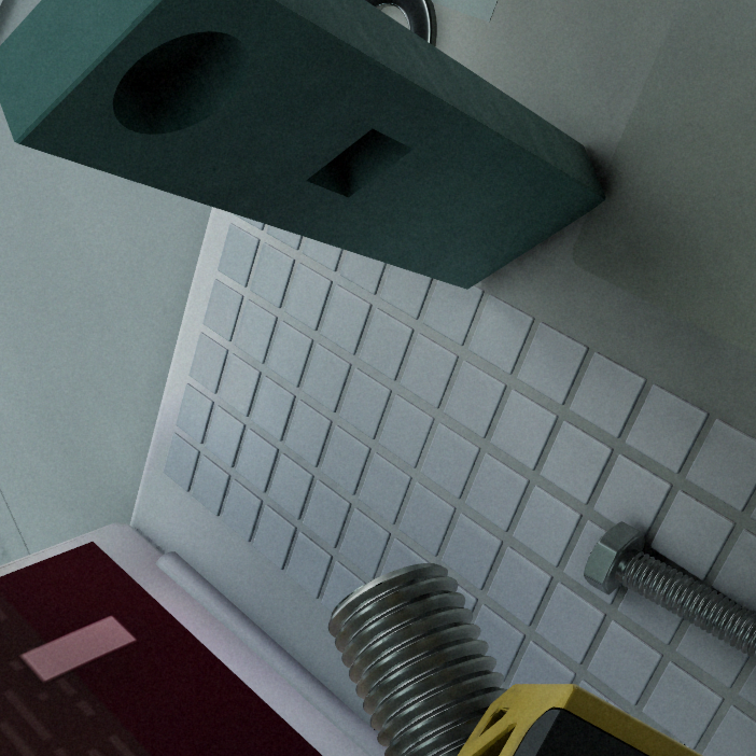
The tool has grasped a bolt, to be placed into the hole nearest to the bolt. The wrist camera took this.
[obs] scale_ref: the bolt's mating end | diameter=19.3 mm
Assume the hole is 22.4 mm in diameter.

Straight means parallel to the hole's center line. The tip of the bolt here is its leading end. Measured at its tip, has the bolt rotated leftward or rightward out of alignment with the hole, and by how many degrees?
Leftward, 3°
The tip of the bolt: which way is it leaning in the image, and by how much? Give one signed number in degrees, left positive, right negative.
3°
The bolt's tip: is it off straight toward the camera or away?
Away, by 10°.
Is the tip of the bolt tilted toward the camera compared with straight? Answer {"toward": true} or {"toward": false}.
{"toward": false}
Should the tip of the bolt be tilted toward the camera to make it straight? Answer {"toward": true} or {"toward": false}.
{"toward": true}
